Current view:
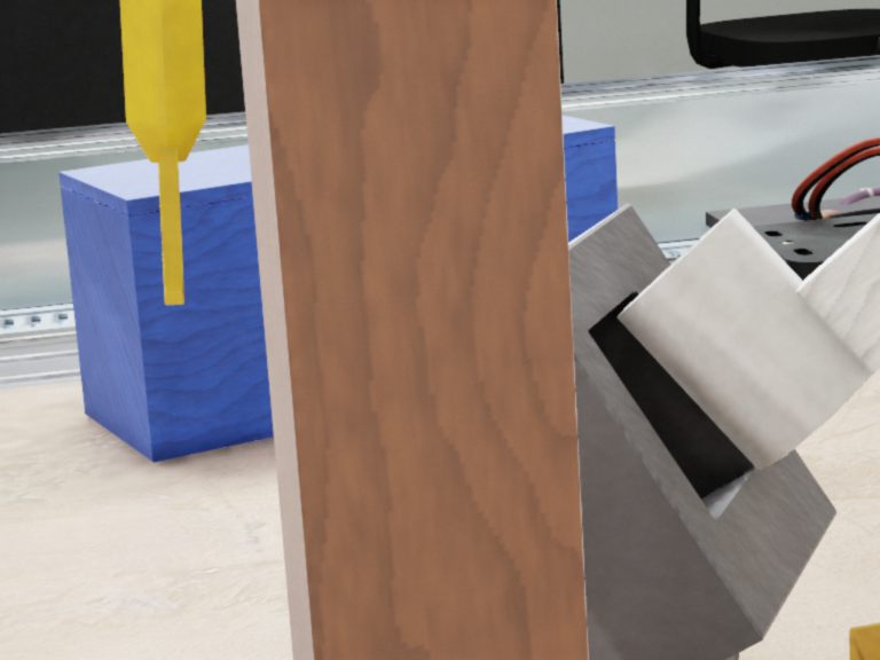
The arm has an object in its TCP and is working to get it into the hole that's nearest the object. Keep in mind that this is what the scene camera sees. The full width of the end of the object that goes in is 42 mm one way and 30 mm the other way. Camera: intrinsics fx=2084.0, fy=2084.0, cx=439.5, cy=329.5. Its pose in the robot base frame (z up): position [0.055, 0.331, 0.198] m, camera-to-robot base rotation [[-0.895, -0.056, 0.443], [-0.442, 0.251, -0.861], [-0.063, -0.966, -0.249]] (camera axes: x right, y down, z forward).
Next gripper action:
Swing the object's back end 10 deg toward the bottom of the picture and 5 deg to the near side, pivoting on its leading end. Then guide it straight in.
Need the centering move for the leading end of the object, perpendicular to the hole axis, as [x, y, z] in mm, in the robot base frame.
[-0.4, -0.1, -0.6]
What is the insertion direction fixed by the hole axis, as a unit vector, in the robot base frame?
[0.84, 0.07, -0.54]
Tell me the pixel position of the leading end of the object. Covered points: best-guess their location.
(692, 386)
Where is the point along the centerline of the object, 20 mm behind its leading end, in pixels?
(765, 323)
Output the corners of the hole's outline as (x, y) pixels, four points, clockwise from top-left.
(587, 330), (635, 289), (755, 467), (716, 521)
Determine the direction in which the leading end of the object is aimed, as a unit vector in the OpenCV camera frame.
[-0.68, 0.65, 0.35]
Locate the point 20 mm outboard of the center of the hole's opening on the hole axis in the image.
(753, 353)
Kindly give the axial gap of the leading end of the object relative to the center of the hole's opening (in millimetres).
5
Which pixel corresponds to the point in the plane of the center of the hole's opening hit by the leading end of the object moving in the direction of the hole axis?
(672, 399)
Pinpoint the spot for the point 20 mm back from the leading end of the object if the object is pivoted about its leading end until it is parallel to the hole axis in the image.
(773, 338)
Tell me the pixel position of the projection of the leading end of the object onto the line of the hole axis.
(694, 389)
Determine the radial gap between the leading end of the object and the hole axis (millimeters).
1
